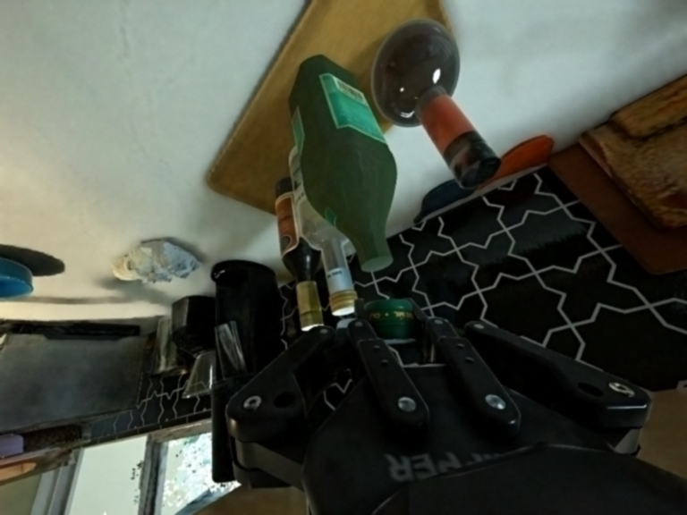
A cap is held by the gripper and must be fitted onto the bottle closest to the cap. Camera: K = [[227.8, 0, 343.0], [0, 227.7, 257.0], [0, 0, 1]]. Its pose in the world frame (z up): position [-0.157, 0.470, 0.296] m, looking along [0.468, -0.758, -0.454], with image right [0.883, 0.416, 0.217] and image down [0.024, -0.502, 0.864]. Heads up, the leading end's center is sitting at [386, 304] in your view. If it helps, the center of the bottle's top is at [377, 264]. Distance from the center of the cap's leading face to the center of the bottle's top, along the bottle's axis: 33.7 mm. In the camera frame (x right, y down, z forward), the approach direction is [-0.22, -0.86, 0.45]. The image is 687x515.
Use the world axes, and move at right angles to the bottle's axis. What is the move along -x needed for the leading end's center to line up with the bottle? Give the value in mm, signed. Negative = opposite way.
-8
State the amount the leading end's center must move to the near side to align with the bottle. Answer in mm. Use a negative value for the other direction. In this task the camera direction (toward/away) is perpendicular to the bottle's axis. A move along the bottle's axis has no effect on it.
-10
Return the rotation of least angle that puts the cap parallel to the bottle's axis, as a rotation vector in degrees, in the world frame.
[-7, 9, 0]
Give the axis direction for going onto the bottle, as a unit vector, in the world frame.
[0.00, 0.00, -1.00]
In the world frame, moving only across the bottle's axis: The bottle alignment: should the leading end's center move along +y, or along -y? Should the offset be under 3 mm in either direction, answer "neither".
-y
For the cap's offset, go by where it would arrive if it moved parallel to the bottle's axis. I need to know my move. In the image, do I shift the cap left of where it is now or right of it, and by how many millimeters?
Right of it, 2 mm
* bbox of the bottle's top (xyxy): [361, 256, 393, 271]
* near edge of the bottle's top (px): [375, 257]
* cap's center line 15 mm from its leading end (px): [389, 328]
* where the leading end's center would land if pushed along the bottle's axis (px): [372, 260]
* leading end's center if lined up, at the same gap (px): [390, 307]
